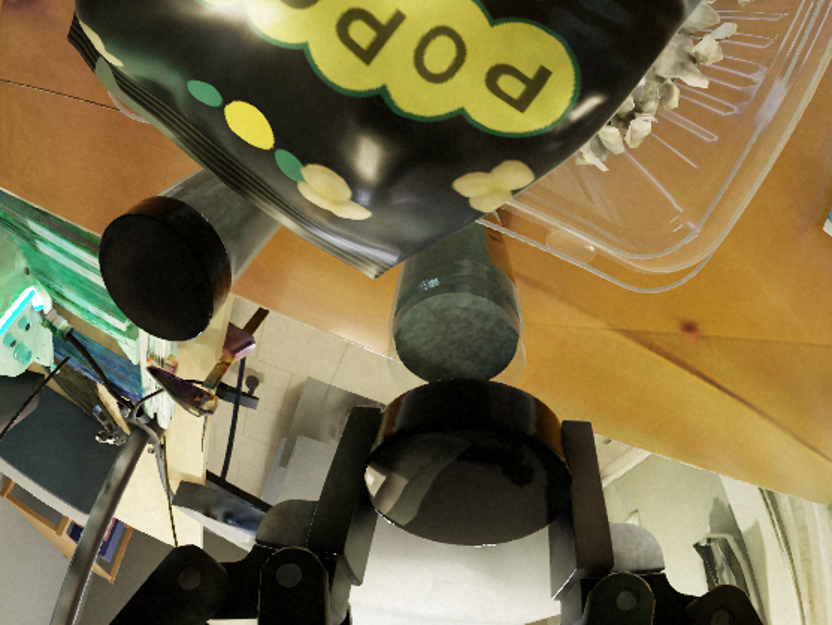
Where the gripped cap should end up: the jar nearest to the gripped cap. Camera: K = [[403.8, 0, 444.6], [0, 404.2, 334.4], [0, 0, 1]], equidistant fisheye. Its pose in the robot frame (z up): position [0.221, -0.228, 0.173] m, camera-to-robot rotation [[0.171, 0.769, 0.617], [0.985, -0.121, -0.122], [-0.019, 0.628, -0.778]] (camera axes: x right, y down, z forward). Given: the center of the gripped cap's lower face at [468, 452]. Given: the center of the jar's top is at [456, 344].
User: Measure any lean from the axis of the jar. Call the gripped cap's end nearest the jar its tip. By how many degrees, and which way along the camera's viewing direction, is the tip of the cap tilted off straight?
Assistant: 6° away from the camera
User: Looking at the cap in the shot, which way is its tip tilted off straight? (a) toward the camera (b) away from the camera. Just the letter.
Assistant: b
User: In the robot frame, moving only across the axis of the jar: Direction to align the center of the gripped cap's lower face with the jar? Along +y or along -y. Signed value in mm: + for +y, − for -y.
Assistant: -2.8
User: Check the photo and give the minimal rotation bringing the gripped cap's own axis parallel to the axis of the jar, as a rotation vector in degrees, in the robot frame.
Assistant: [-3, 7, 0]
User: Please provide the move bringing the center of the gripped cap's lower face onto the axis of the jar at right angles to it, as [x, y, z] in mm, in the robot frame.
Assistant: [-0.4, -2.8, 0.0]
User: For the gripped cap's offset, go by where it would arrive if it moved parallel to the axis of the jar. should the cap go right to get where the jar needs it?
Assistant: no
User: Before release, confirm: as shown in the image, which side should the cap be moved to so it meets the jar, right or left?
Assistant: Left
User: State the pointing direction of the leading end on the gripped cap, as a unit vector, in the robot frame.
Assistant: [0.12, 0.06, -0.99]
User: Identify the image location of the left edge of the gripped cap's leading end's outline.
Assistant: [374, 447]
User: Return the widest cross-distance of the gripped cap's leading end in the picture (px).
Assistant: 193
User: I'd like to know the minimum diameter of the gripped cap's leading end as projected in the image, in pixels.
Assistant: 127
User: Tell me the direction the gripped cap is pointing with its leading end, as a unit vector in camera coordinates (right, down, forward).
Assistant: [0.09, -0.54, 0.84]
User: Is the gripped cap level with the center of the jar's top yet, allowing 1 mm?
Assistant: No
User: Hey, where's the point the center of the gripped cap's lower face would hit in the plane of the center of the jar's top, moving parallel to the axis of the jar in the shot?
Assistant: [465, 344]
